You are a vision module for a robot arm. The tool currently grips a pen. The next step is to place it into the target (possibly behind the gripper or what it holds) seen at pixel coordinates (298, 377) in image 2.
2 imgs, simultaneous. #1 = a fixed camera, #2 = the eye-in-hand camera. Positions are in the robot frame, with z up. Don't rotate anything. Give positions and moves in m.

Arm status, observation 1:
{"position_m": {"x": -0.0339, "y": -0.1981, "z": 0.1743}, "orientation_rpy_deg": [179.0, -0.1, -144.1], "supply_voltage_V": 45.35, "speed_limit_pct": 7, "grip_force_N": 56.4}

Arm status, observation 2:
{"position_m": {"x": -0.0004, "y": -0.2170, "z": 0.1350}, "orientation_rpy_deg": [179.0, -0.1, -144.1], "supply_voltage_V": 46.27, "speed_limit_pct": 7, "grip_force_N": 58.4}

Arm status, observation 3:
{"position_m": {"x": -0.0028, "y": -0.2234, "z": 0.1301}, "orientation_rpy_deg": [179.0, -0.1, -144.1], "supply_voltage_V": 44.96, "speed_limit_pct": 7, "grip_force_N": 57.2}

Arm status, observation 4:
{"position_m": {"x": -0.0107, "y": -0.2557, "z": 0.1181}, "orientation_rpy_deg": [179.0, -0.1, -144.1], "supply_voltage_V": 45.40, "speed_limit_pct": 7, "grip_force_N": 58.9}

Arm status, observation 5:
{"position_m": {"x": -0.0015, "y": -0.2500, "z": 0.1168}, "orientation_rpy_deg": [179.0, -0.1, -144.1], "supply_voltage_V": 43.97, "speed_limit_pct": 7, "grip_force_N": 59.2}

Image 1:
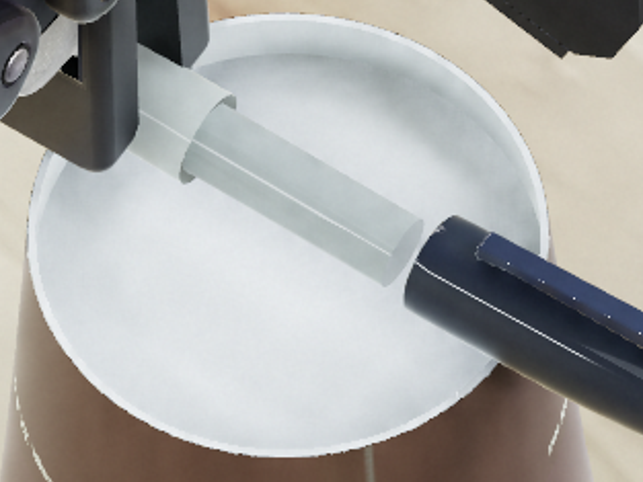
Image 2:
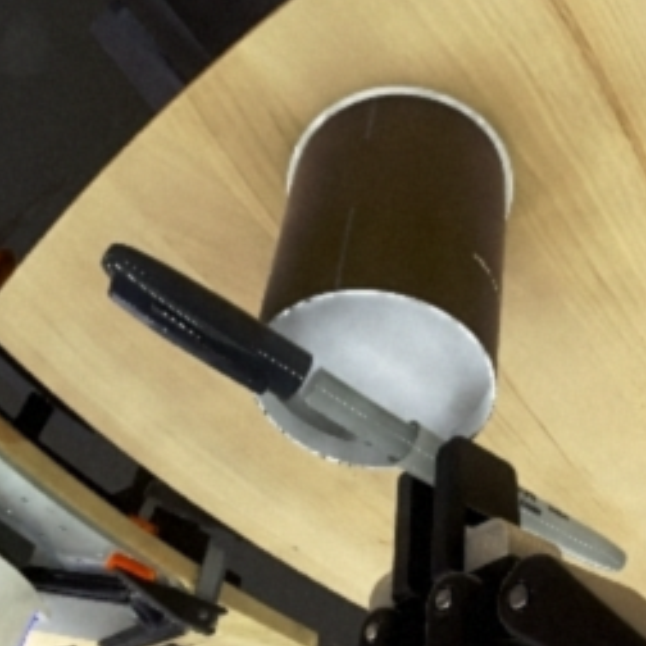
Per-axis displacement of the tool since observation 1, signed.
{"x": 0.0324, "y": -0.0519, "z": -0.0575}
